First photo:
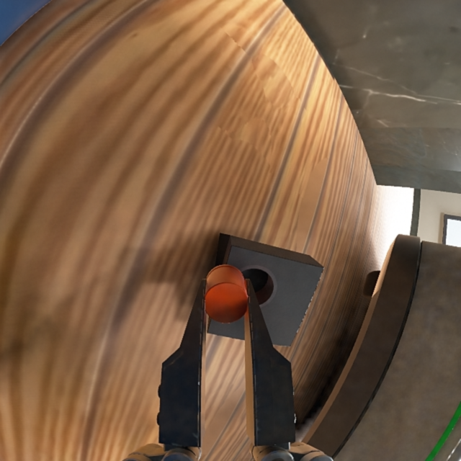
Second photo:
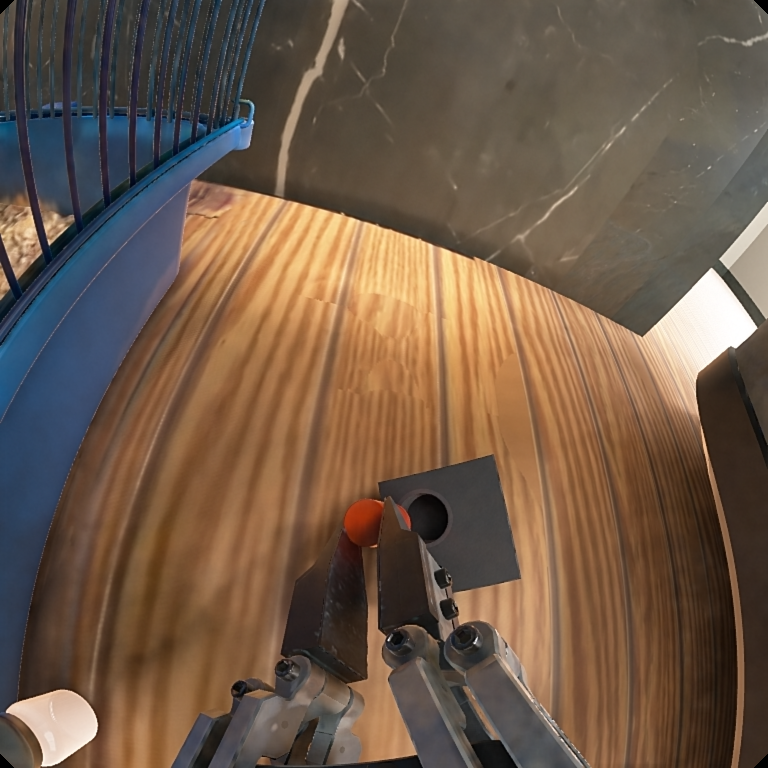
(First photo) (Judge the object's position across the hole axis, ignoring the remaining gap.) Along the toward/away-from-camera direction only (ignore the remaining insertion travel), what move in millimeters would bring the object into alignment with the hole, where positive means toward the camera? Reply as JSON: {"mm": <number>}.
{"mm": -5.2}

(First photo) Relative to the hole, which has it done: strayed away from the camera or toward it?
toward

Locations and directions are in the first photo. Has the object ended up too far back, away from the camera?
No

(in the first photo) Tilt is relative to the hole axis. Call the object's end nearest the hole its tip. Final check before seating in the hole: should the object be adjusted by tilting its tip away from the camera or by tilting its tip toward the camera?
It should be adjusted by tilting its tip 5° toward the camera.

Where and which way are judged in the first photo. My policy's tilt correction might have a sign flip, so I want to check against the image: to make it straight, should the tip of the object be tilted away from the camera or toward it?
The tip should be tilted toward the camera.

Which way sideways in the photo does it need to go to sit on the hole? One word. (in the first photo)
right

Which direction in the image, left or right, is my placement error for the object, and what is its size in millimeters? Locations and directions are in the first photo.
Left, 12.2 mm

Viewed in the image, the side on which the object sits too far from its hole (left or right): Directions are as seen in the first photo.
Left
